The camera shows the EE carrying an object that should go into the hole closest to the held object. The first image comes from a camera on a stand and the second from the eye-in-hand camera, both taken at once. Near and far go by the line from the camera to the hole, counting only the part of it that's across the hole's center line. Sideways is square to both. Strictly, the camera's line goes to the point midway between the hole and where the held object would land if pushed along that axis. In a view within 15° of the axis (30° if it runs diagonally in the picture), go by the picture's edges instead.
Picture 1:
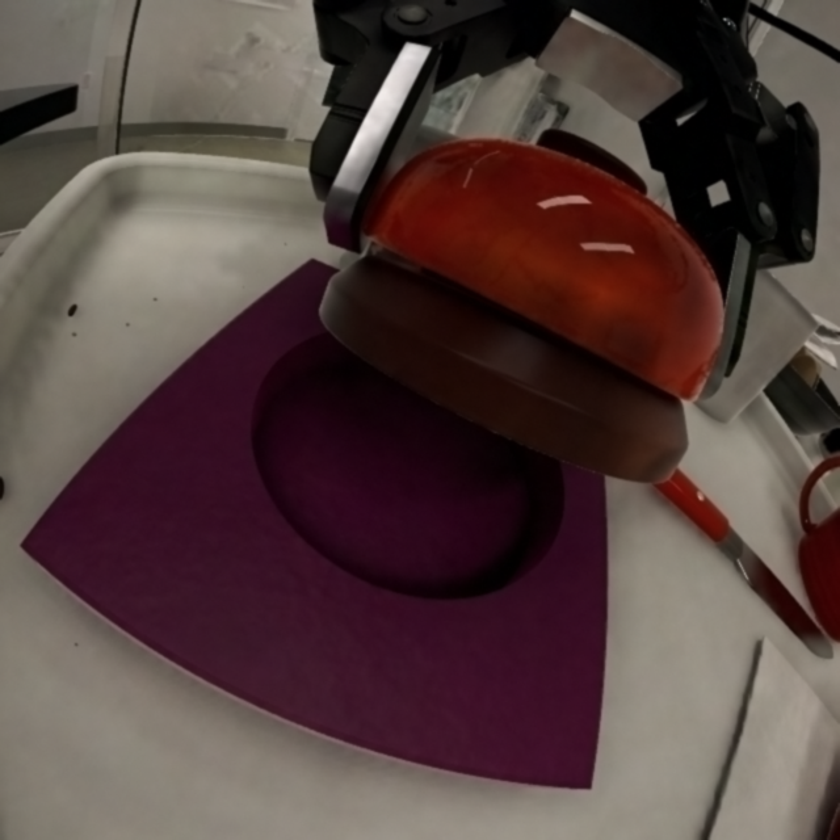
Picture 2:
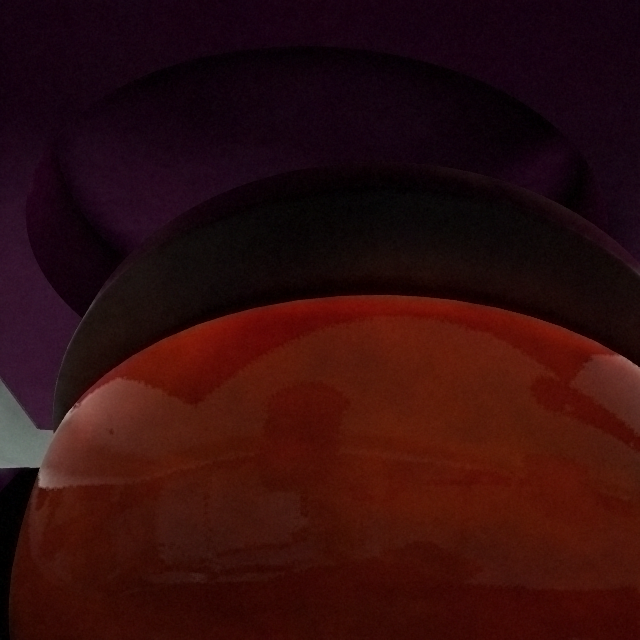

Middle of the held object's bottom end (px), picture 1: (503, 375)
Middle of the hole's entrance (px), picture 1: (424, 434)
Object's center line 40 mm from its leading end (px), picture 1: (586, 184)
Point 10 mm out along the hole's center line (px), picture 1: (441, 404)
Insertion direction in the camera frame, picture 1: [-0.35, 0.64, 0.68]
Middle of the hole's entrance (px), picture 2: (315, 281)
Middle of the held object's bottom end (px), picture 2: (371, 444)
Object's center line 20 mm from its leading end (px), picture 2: (371, 595)
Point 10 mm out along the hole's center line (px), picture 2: (313, 345)
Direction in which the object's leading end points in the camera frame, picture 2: [0.06, -0.58, 0.81]
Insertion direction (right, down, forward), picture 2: [0.03, -0.86, 0.51]
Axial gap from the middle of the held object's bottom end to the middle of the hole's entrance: 2.31 cm
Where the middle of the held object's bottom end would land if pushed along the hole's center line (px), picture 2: (369, 284)
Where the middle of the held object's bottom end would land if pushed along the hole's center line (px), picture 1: (454, 448)
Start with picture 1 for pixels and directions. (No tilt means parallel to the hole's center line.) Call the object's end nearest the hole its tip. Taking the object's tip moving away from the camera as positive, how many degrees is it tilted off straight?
-22.6°
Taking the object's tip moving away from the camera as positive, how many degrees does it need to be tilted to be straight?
22.6°
